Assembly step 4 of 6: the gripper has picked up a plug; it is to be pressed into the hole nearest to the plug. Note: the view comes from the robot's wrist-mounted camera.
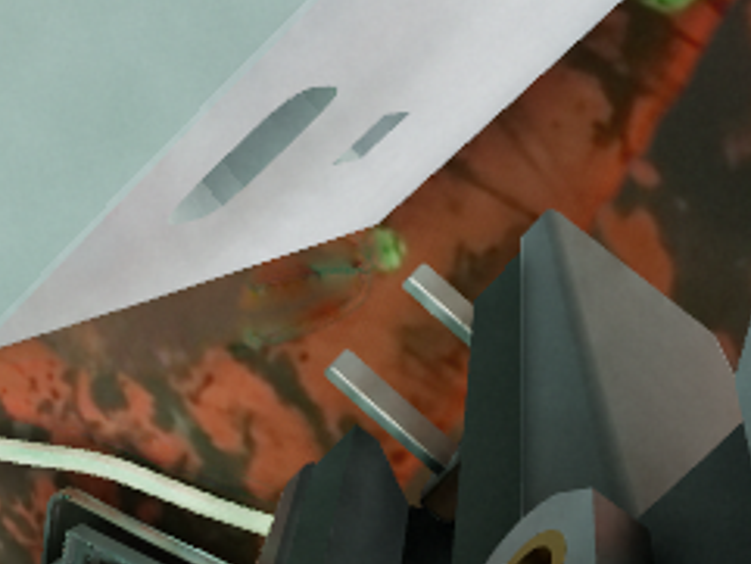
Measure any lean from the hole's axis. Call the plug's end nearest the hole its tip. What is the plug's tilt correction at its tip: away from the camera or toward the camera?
The tip needs 4° away from the camera.
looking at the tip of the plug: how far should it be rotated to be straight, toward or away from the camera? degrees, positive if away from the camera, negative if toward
+4°
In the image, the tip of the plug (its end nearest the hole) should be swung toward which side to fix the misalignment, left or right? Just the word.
right
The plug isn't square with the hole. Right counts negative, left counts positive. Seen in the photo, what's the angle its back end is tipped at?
-9°
